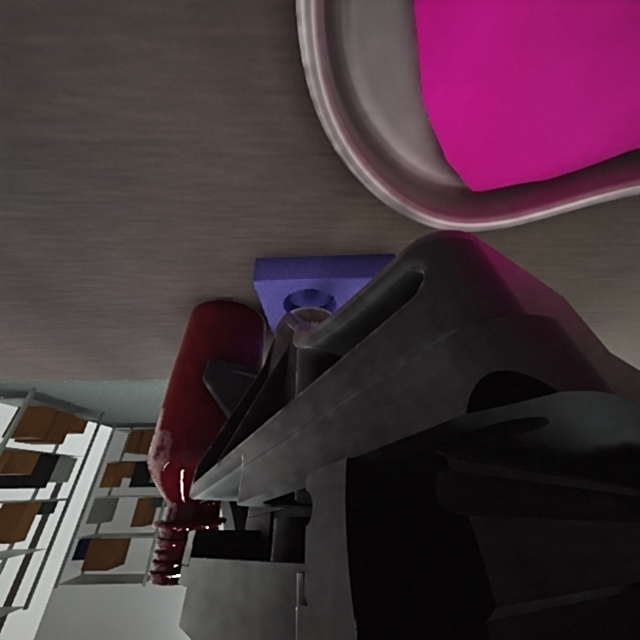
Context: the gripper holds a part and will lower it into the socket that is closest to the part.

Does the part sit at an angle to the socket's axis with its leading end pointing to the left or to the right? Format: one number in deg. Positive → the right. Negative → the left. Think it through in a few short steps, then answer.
Leading end at (309, 324)
10 mm back along its center line: (309, 339)
If it were straight, that would be at (309, 341)
The difference has a component of 0.3 px to the right
At about 1.89 px/mm, that's 0.3 / 1.89 = 0.2 mm
Its rear end leans asin(0.2 / 10) = 1° that way, so its leading end points to the left
Answer: -1
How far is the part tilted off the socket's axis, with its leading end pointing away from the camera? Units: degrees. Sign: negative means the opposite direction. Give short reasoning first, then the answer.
If it were straight, the part would be seen about 59° from end-on
It's seen about 51° from end-on
Its rear end leans 59 - 51 = 8° nearer to the camera, so its leading end points further from the camera
Answer: 8
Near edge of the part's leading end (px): (309, 306)
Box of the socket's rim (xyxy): [283, 289, 336, 319]
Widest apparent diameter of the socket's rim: 53 px
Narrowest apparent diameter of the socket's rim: 31 px
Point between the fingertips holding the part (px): (310, 326)
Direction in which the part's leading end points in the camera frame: [-0.04, -0.77, 0.64]
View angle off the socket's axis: 55°
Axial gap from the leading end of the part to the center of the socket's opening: 13.1 mm
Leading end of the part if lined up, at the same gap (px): (309, 325)
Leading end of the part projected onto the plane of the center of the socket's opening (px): (309, 305)
